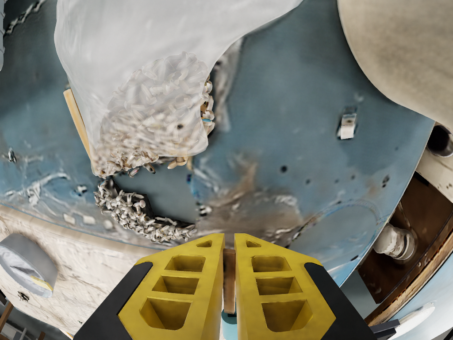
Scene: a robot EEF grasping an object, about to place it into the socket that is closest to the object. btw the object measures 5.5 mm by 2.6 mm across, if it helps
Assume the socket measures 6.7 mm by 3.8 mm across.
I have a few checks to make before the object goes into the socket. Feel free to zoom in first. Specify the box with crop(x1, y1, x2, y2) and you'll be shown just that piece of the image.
crop(180, 240, 280, 340)
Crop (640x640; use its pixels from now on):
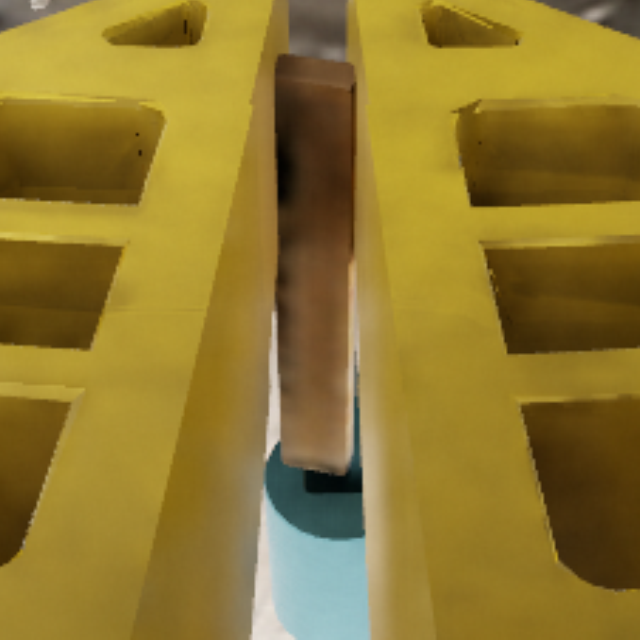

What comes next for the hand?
Tilt the object's rear end 5° closer to the camera, pivoting on its leading end. Turn it 13° counterclockwise, as seen from its rear end. Move the object 2.0 mm right and 5.0 mm farther from the camera. Then push it straight in.

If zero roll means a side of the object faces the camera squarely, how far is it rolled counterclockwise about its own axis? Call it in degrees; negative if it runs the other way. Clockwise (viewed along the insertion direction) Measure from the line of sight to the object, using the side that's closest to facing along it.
-13

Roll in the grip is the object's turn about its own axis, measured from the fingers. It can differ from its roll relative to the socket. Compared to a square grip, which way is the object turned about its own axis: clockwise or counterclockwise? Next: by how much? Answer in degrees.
Clockwise, 12°
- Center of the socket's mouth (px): [340, 475]
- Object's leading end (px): [317, 460]
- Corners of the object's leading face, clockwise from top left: [287, 442], [354, 453], [347, 479], [279, 467]
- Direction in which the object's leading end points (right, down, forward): [0.01, 0.92, 0.39]
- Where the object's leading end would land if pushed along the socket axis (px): [317, 523]
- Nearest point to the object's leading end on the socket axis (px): [341, 409]
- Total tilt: 5°
